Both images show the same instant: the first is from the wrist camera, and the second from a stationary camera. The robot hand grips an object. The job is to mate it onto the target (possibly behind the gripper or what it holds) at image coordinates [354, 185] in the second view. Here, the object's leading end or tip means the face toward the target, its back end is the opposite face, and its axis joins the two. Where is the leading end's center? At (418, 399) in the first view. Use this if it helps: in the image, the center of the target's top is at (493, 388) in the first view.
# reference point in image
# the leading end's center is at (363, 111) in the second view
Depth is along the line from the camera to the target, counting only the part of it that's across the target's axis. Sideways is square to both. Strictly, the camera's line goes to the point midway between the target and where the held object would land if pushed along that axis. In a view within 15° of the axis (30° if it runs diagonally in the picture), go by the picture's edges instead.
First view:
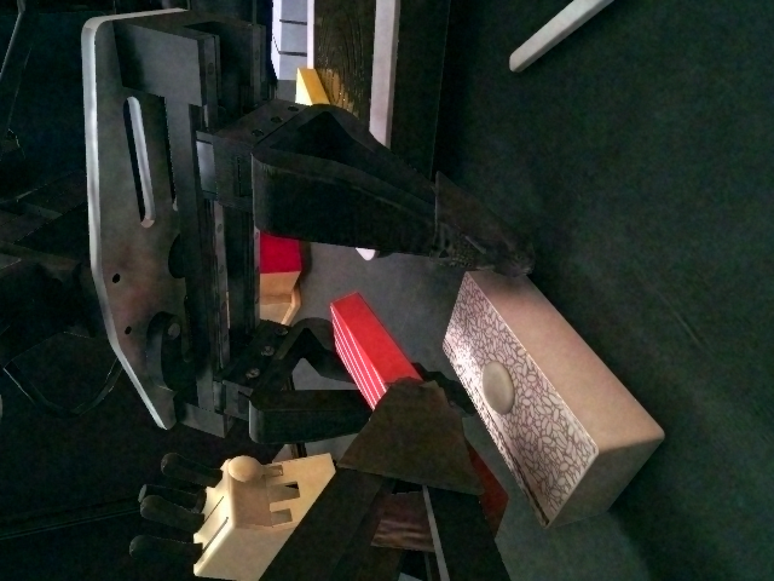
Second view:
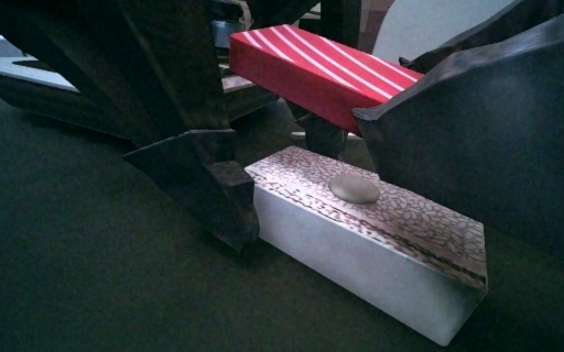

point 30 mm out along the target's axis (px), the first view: (399, 404)
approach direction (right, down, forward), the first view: [0.94, -0.08, 0.33]
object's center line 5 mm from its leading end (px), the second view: (370, 93)
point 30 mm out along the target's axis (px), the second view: (382, 84)
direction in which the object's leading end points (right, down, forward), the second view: [-0.14, 0.71, 0.69]
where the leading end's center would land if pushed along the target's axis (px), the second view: (344, 185)
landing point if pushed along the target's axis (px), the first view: (488, 387)

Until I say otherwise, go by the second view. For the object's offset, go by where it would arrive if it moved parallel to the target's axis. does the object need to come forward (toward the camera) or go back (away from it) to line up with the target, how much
back, 2 mm

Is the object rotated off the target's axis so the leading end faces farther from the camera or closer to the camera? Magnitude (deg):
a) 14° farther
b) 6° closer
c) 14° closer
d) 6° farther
a

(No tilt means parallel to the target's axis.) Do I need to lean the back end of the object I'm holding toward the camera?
No.

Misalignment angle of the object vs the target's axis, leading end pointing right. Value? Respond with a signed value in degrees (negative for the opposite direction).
-8

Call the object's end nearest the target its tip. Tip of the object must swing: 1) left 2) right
2

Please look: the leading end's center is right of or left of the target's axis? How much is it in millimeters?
left, 3 mm

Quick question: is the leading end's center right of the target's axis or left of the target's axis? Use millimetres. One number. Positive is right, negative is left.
-3
